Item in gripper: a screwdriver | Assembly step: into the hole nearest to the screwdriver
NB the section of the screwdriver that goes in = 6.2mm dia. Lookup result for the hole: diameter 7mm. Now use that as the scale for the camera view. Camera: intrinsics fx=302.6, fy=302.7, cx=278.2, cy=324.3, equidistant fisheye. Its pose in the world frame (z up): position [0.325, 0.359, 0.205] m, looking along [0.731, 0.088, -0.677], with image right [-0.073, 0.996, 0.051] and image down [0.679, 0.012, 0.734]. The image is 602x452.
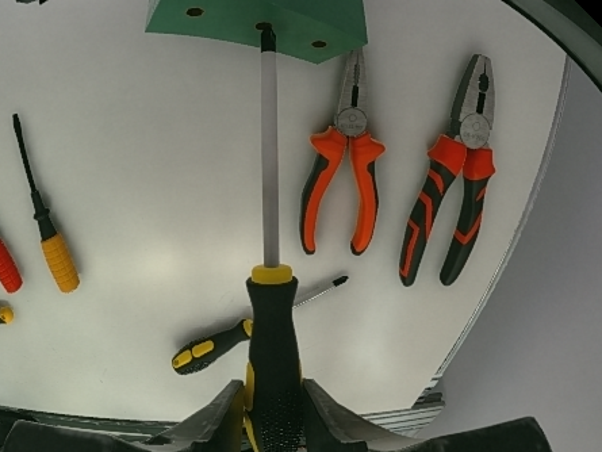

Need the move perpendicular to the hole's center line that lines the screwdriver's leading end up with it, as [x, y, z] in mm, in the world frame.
[1.8, -1.6, -3.6]

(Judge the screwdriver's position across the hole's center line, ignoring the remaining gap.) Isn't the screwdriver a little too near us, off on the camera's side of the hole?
Yes

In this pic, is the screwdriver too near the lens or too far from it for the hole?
Too near

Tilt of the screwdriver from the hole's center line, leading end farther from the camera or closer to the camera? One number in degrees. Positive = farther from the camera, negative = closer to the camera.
-1

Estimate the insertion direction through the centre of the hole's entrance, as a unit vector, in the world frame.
[-0.91, -0.06, -0.42]

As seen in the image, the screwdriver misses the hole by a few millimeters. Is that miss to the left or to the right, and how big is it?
To the right, 2 mm

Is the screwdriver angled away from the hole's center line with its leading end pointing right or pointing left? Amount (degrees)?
0°

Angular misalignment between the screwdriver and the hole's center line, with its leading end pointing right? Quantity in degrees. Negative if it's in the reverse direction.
0

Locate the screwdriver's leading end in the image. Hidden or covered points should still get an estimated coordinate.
(268, 26)

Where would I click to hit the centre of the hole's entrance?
(263, 26)

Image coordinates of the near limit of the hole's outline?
(263, 22)

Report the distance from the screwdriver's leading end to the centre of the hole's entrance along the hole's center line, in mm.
3 mm

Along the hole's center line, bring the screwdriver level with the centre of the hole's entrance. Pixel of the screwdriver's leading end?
(268, 21)
